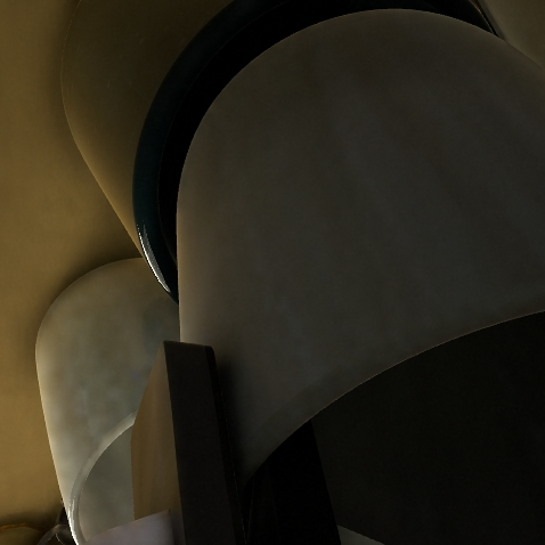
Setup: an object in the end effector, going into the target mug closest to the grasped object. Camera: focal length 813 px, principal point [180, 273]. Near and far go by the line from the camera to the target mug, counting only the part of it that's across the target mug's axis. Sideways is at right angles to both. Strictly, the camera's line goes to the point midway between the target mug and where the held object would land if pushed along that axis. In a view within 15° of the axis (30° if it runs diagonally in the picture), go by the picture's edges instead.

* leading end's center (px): [357, 179]
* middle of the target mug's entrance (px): [335, 176]
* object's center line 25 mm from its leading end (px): [393, 253]
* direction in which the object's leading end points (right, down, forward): [-0.10, -0.64, 0.76]
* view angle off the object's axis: 38°
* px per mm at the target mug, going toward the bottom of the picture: 4.4
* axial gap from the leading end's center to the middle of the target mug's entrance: 14.9 mm
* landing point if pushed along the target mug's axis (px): [326, 155]
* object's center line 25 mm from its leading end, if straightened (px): [421, 229]
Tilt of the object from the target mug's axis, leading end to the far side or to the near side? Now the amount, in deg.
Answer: 2° to the far side
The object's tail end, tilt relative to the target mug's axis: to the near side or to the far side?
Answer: near side
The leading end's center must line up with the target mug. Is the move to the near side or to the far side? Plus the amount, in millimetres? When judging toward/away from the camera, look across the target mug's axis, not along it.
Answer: 5.8 mm to the far side
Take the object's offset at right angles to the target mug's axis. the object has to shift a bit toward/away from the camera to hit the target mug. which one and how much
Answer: away, 5.8 mm
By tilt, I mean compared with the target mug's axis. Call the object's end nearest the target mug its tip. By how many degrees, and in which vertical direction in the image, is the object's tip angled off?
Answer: 15° up
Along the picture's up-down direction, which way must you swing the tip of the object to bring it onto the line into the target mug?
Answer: Downward
